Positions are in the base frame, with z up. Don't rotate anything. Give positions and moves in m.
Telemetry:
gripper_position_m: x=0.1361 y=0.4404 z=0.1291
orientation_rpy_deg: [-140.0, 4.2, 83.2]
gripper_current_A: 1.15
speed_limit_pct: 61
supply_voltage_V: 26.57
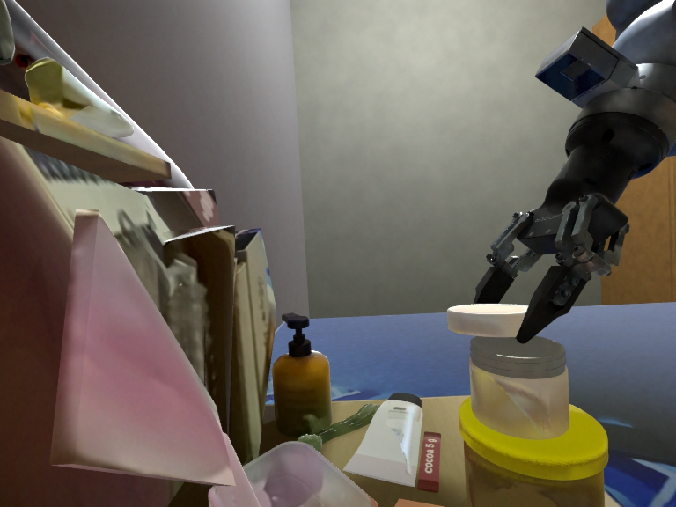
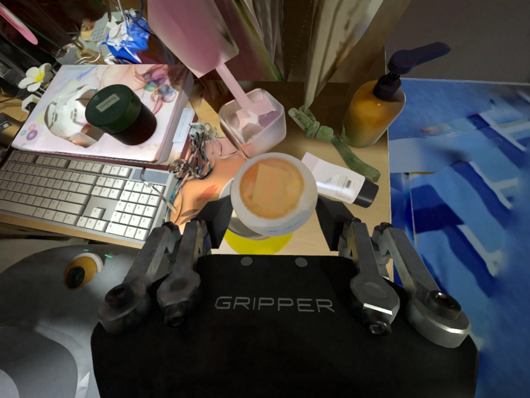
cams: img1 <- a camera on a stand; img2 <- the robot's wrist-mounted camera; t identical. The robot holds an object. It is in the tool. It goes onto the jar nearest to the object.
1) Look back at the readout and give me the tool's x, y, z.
x=0.1361 y=0.4404 z=0.1291
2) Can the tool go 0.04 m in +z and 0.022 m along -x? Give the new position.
x=0.1141 y=0.4404 z=0.1691
